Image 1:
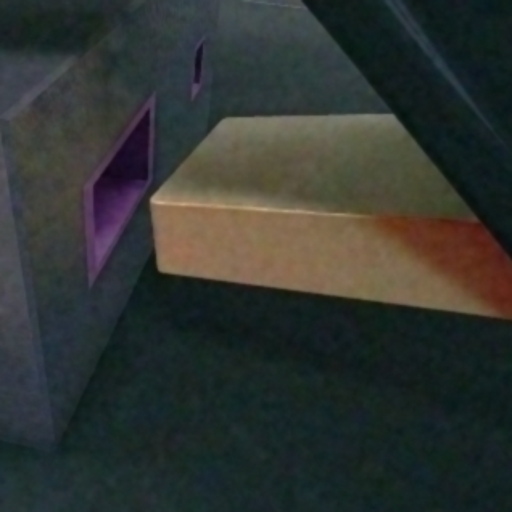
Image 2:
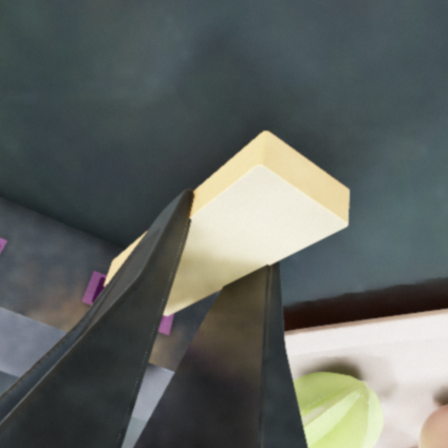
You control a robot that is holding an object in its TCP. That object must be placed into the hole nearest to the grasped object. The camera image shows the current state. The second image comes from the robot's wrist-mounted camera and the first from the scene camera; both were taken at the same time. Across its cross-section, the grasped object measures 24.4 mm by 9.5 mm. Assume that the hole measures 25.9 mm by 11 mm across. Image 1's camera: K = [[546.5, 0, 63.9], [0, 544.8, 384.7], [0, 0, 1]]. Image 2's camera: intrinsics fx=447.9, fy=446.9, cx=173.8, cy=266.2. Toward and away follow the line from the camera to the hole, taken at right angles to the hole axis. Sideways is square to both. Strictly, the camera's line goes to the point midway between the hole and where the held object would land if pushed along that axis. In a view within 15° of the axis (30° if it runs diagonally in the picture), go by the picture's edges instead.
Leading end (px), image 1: [190, 191]
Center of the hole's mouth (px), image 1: [124, 182]
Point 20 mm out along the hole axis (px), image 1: [279, 196]
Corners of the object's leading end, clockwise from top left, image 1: [223, 117], [224, 183], [154, 272], [146, 201]
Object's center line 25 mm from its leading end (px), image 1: [409, 202]
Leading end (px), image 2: [139, 289]
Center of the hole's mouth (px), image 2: [131, 302]
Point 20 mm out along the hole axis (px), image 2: [150, 273]
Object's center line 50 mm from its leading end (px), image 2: [231, 228]
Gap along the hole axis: 9.0 mm
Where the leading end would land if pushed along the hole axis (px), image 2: [131, 301]
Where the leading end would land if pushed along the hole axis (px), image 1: [124, 185]
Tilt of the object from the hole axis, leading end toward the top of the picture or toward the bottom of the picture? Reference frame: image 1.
Down
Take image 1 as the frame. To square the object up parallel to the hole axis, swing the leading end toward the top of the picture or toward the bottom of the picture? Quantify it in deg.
Up, 2°
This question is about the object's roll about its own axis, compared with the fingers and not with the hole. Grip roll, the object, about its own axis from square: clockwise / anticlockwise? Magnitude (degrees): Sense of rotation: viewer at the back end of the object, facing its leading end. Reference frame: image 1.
0°
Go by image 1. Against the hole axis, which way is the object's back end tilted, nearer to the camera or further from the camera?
Nearer
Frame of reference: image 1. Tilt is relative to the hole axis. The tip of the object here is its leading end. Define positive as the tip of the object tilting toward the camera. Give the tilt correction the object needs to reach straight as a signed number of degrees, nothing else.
13
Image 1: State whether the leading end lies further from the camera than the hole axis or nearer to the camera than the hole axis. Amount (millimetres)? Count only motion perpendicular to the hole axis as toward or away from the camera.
Further, 0.2 mm
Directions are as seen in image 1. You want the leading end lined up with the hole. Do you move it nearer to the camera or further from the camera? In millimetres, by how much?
Nearer, 0.2 mm
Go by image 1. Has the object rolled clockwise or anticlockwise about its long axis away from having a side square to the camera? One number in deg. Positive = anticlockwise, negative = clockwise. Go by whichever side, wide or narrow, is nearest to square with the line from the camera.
27
